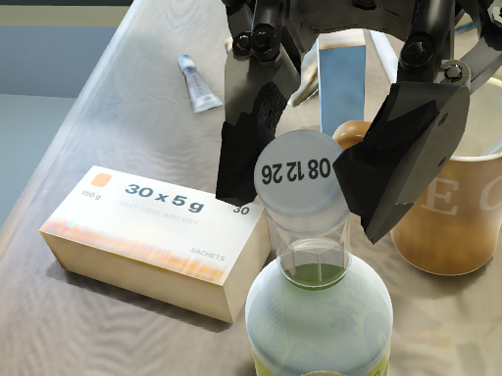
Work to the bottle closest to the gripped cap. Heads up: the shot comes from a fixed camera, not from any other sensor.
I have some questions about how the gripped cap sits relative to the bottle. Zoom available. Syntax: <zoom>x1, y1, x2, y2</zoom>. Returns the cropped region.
<zoom>210, 80, 420, 290</zoom>
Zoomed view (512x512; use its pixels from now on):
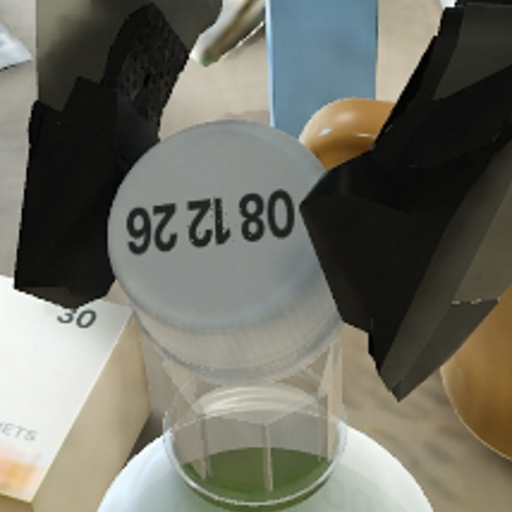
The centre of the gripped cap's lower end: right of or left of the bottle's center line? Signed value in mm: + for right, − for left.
-0.2
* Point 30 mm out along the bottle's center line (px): [241, 207]
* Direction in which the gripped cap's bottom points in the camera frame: [0.25, 0.36, 0.90]
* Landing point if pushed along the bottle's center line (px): [249, 350]
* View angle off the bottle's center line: 41 degrees
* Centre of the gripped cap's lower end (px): [244, 279]
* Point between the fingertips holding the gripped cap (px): [199, 349]
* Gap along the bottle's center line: 15.4 mm
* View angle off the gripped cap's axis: 23 degrees
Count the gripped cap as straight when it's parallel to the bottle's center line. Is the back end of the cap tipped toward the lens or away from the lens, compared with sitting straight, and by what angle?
Toward the lens, 22°
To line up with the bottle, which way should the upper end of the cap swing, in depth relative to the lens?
Away from the lens
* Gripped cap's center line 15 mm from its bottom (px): [226, 239]
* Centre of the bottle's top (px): [251, 353]
